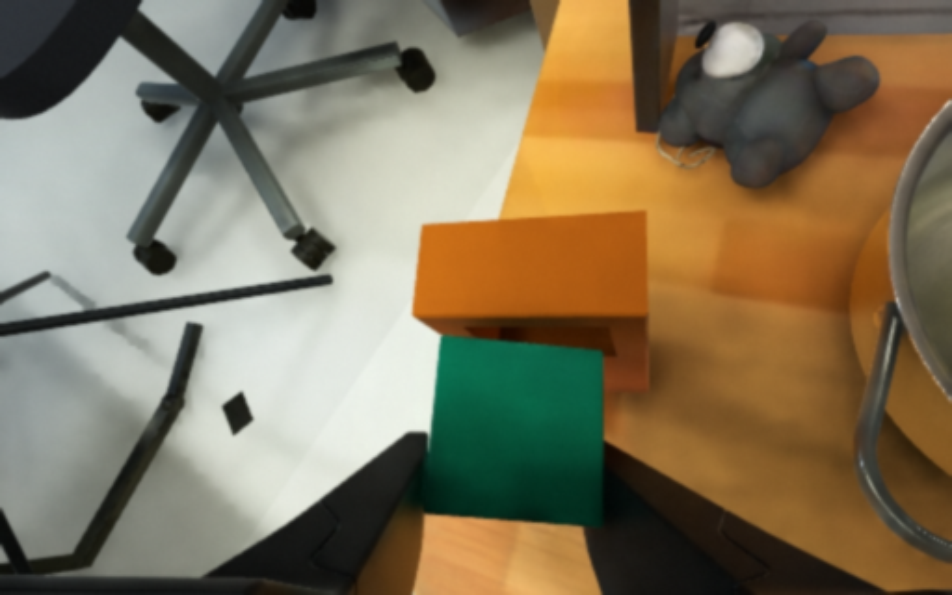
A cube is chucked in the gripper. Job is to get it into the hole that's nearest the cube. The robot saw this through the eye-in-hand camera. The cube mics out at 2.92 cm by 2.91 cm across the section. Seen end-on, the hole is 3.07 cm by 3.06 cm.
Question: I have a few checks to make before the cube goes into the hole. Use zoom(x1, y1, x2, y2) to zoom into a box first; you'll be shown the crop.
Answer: zoom(240, 145, 690, 595)
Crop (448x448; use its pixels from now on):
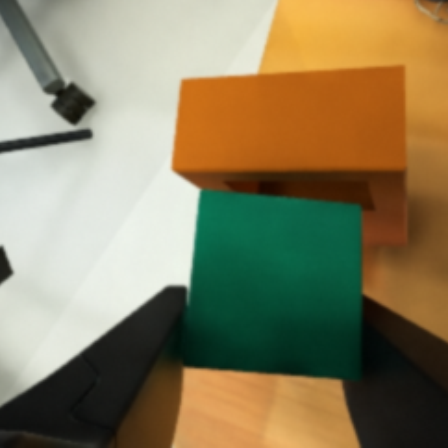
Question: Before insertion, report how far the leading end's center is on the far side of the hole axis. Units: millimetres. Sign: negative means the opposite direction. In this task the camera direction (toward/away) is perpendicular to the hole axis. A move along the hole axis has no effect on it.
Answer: -16
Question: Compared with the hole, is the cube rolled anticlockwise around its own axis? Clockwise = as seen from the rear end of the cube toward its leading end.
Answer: No
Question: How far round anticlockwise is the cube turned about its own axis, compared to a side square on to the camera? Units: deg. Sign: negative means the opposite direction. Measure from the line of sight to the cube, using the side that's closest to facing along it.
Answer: -8
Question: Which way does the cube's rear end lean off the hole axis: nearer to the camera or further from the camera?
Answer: Nearer
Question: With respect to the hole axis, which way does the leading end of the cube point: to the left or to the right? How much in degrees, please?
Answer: 0°
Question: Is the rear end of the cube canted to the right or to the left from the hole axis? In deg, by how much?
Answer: 0°
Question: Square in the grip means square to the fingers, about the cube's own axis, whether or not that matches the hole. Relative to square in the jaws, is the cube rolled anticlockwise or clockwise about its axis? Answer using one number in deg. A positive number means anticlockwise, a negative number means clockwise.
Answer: -2
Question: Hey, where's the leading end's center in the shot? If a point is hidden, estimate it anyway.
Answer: [269, 213]
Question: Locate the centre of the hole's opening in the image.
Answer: [304, 196]
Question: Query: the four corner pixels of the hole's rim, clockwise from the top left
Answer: [221, 180], [367, 180], [375, 210], [257, 208]
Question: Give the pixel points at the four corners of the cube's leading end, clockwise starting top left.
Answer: [200, 187], [363, 203], [322, 233], [196, 221]
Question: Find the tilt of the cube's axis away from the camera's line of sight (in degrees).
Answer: 77°
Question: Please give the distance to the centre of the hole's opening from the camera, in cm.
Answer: 12.6 cm
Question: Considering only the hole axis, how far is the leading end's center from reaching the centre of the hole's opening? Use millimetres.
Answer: 7 mm
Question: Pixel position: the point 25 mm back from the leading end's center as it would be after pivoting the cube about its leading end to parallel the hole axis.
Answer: [262, 344]
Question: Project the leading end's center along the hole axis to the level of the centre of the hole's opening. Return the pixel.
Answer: [271, 178]
